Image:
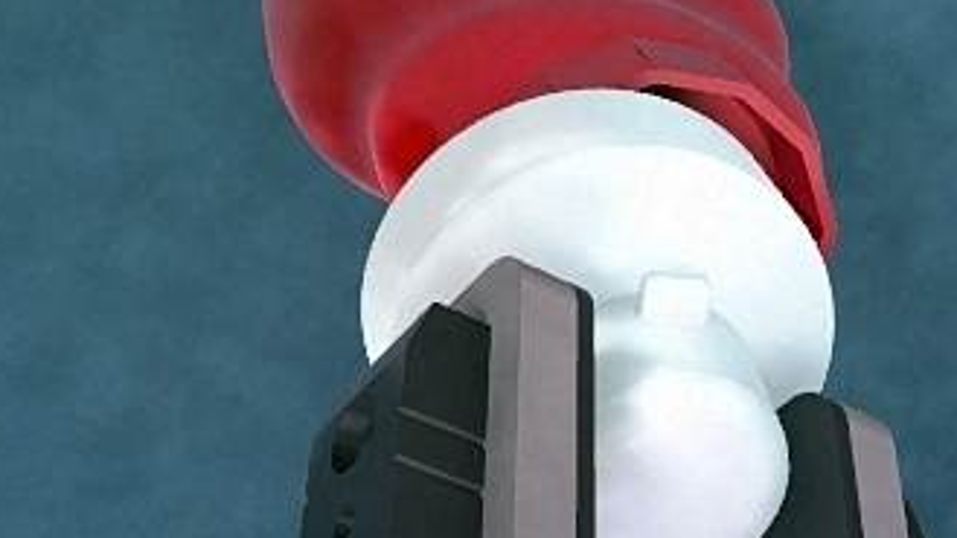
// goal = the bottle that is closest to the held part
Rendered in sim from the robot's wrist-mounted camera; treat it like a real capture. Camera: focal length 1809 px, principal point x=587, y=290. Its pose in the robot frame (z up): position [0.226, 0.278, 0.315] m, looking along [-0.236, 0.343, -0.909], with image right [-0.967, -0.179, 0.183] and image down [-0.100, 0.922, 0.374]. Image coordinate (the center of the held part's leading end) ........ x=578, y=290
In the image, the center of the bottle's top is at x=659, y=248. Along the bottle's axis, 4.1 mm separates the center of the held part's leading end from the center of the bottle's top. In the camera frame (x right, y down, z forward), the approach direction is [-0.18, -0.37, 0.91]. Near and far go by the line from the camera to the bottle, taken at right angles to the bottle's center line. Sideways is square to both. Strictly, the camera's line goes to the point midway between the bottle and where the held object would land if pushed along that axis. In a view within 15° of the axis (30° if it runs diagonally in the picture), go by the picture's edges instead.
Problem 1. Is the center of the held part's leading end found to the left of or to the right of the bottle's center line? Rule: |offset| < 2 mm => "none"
Left
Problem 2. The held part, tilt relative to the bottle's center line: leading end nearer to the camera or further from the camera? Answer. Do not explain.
Nearer
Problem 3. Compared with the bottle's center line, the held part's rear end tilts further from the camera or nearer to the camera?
Further
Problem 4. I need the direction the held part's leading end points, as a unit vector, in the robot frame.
[0.07, -0.09, -0.99]
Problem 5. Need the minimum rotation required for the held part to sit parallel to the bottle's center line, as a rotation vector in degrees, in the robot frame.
[5, 4, 0]
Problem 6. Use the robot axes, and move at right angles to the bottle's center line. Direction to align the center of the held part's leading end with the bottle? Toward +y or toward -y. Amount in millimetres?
-y, 4 mm
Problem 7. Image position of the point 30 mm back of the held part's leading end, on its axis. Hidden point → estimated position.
x=660, y=460
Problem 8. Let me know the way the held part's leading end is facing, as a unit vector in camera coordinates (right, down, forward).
[-0.23, -0.46, 0.86]
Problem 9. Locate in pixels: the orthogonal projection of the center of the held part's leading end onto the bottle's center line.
x=669, y=263
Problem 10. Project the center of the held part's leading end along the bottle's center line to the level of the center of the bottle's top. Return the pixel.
x=570, y=275
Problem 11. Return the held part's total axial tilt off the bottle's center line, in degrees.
7°
